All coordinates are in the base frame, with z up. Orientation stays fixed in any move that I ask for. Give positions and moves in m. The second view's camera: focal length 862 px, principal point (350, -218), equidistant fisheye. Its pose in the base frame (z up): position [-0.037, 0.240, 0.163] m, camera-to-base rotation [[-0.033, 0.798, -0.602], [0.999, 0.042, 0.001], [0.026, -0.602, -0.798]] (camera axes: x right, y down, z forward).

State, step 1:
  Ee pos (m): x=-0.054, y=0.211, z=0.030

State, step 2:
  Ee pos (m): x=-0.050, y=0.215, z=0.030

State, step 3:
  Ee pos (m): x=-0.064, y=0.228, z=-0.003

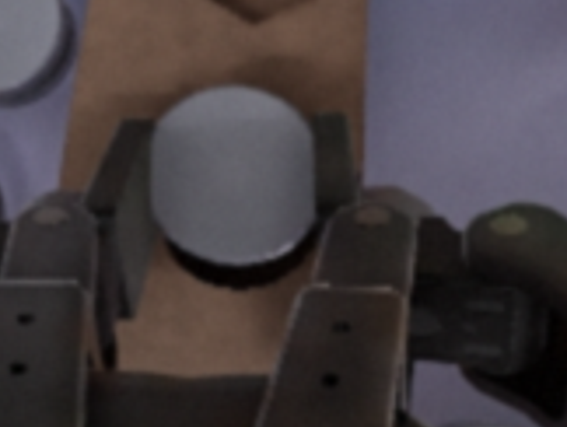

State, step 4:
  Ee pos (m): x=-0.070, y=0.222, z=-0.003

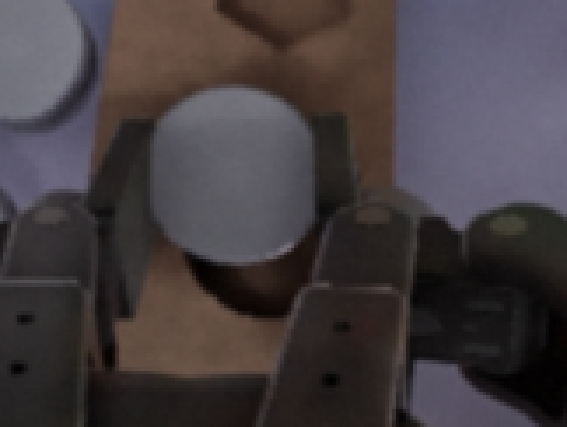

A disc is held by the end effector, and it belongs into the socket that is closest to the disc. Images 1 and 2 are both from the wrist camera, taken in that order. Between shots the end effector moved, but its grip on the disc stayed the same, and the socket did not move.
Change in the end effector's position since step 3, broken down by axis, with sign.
x=-0.006, y=-0.006, z=0.000
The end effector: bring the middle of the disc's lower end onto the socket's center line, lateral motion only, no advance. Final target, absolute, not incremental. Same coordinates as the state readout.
x=-0.060, y=0.228, z=-0.003
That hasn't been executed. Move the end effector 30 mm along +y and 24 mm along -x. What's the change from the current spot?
x=-0.024, y=0.030, z=0.000
